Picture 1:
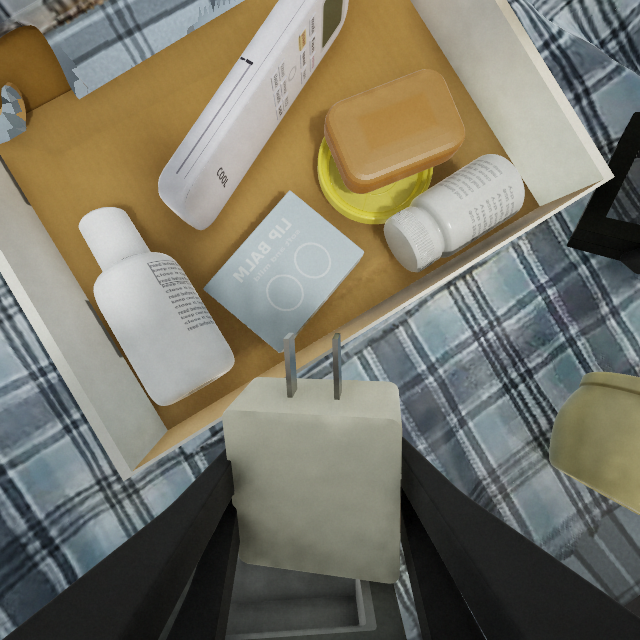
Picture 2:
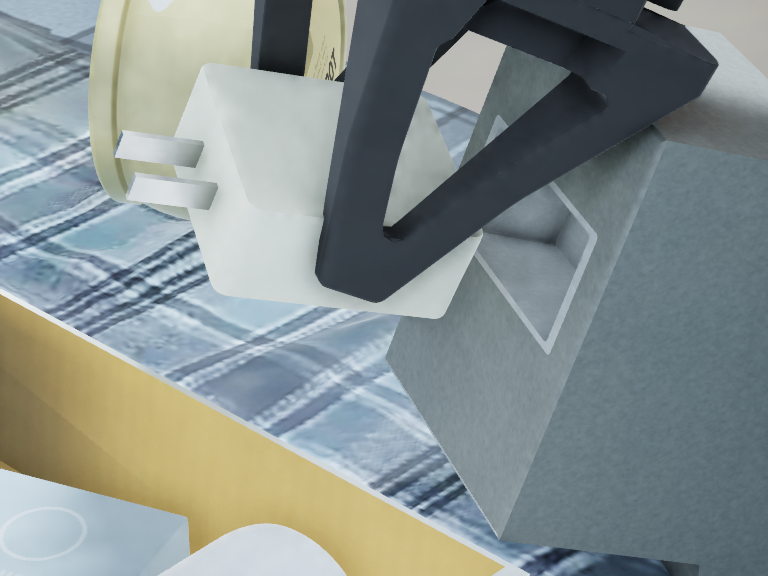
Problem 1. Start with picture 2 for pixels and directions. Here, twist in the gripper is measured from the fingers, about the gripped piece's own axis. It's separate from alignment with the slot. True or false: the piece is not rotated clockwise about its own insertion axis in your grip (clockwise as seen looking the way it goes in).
False
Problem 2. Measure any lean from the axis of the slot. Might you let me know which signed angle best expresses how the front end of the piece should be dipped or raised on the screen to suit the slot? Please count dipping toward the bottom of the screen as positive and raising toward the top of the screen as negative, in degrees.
+3°
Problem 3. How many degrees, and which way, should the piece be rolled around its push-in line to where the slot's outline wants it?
12° counterclockwise.
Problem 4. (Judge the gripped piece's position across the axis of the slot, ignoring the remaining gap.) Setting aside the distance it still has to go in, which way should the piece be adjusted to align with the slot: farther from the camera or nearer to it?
Nearer
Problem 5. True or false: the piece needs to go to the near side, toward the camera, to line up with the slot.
True
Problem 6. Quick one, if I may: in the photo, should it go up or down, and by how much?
Down, 2.0 mm
